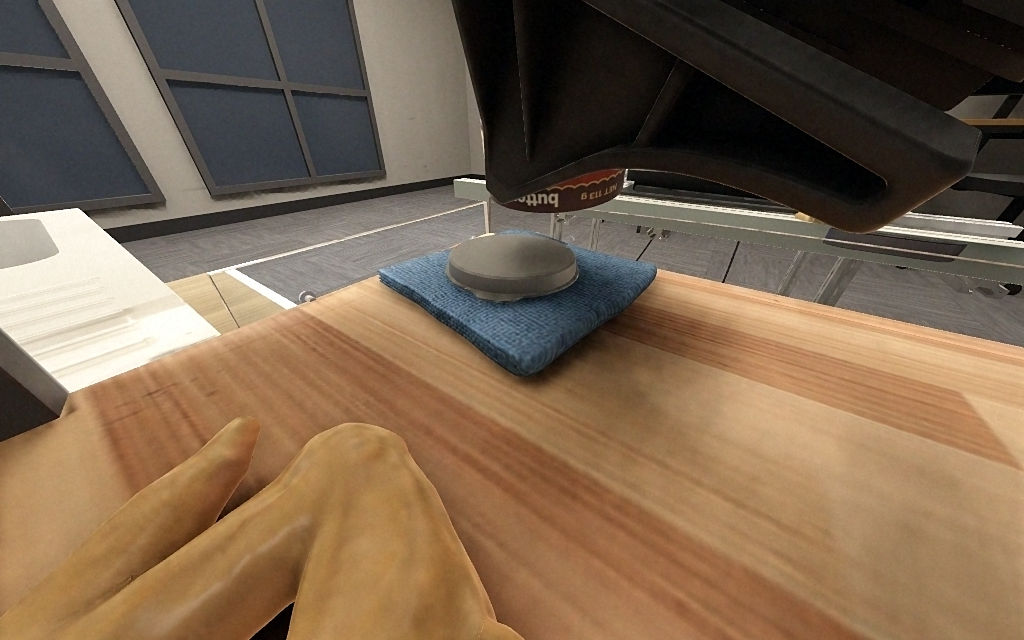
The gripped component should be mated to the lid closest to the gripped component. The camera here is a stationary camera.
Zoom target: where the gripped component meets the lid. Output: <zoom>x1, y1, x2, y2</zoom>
<zoom>320, 120, 660, 460</zoom>
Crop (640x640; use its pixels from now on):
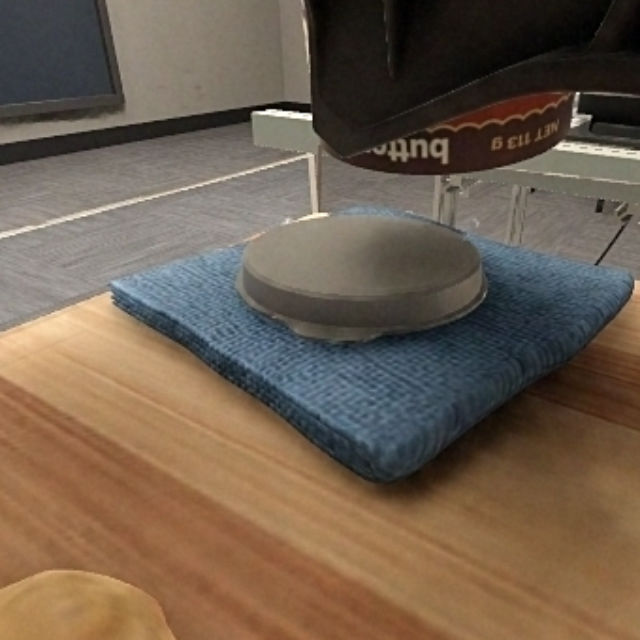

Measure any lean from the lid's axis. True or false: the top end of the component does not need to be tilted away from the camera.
False

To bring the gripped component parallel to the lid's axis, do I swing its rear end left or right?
Right

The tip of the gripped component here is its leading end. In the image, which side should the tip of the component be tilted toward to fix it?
Left

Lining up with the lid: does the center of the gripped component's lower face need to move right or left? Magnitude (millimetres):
19.2 mm left

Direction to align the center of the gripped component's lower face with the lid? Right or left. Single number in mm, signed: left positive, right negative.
19.2

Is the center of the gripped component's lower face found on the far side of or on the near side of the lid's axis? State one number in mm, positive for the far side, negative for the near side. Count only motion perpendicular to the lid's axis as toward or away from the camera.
19.6
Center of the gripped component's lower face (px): [440, 123]
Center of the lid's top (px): [362, 248]
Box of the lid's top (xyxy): [240, 213, 482, 297]
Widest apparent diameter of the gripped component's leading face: 253 px
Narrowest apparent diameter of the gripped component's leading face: 89 px
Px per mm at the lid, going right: 3.8
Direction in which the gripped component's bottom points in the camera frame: [0.08, 0.74, 0.67]
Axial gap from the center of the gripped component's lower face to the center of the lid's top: 27.8 mm
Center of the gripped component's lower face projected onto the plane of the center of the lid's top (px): [433, 227]
